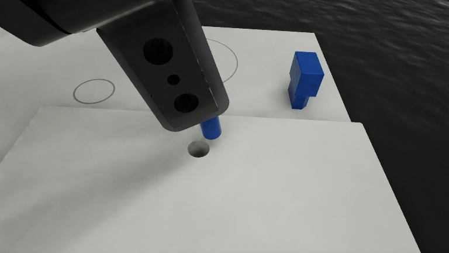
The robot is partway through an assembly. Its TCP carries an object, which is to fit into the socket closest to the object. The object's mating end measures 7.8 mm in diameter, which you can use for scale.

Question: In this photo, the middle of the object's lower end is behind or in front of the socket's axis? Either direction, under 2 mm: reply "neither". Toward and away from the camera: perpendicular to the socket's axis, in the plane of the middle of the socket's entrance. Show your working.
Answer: Lower end at (212, 132), socket at (198, 148)
Gap along the axis ≈ 5.3 mm
Pushed straight in, it lands at (212, 141)
Its miss has a component of 7.1 px away from the viewer
Scale that way ≈ 1.86 px/mm
Offset = 7.1 / 1.86 = 3.8 mm
So: Behind
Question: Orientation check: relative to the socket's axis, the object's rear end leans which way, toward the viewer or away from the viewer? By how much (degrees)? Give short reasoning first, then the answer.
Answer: If it were straight, the object would be seen about 42° from end-on
It's seen about 39° from end-on
Its rear end leans 42 - 39 = 3° toward the viewer, so its lower end points away from the viewer
So: 3 deg toward
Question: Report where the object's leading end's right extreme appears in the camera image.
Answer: (221, 131)
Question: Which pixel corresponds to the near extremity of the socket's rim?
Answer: (198, 157)
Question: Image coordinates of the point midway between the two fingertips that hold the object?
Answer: (185, 82)
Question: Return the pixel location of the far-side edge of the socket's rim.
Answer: (198, 140)
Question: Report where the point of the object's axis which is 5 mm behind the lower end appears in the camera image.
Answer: (210, 125)
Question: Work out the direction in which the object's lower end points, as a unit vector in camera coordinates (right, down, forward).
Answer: [0.12, 0.63, 0.77]
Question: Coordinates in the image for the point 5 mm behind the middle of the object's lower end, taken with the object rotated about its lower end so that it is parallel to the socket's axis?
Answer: (212, 124)
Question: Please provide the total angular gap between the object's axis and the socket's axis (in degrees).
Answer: 11
